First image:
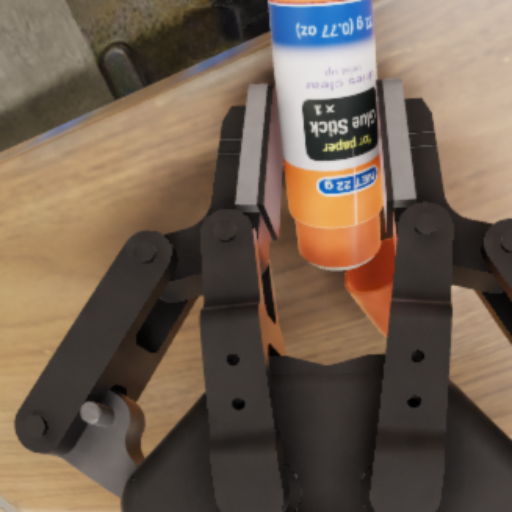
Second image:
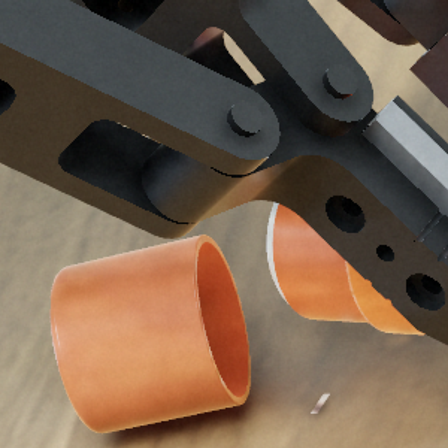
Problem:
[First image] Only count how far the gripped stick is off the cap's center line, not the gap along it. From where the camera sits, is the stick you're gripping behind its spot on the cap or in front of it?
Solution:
In front

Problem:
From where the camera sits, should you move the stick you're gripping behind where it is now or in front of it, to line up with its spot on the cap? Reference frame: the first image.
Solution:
Behind

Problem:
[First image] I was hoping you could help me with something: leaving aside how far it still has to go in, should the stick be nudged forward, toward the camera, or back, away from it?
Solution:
back

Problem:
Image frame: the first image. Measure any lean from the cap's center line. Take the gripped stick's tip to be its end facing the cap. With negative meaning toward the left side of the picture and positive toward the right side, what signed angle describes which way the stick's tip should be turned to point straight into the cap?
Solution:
+25°

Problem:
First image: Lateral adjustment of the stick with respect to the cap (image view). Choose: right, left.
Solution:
Right

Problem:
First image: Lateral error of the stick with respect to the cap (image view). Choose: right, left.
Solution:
Left
